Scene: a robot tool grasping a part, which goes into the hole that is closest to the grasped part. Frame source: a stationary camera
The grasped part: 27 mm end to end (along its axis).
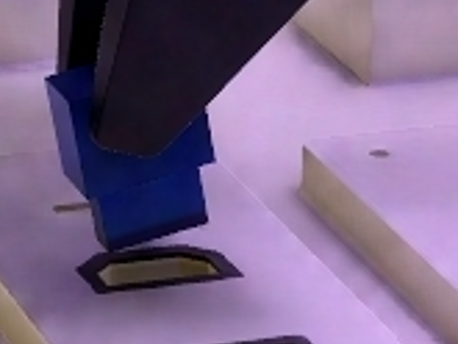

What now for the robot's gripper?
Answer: Swing the part's back end 10° to the right and 3° further from the camera, pivoting on its lower end. Then slide it straight in.
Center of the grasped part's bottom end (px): (150, 229)
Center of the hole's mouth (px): (154, 267)
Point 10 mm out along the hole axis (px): (155, 206)
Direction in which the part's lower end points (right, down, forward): [0.20, 0.89, 0.41]
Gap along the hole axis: 6 mm
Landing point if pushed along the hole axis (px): (150, 268)
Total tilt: 11°
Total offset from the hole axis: 1 mm
